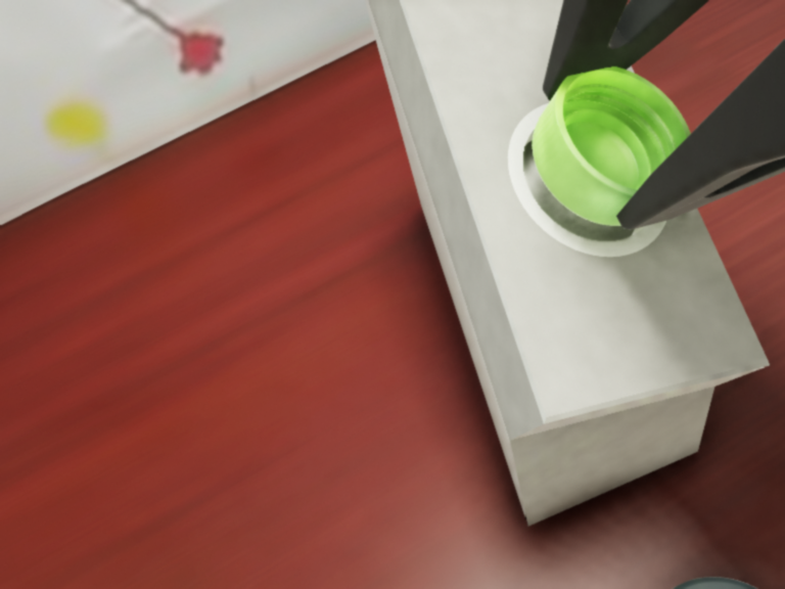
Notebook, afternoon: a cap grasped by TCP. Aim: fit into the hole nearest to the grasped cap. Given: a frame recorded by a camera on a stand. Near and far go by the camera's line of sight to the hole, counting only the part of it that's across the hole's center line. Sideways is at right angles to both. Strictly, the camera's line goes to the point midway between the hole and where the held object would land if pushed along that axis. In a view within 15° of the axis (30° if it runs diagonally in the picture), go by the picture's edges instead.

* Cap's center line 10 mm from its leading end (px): [619, 136]

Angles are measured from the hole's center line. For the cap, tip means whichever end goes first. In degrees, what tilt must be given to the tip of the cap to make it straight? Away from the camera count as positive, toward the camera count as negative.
+3.7°

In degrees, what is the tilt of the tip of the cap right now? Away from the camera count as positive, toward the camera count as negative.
-3.7°
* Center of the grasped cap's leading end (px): [593, 165]

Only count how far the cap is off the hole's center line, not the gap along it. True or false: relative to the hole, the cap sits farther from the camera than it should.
False

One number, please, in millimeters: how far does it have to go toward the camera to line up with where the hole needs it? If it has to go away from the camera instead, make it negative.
-1.4 mm
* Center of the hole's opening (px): [590, 174]
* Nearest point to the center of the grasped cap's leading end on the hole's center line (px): [600, 163]
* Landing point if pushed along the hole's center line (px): [583, 176]

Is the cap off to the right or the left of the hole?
It's off to the left.
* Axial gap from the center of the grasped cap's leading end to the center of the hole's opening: 4.4 mm
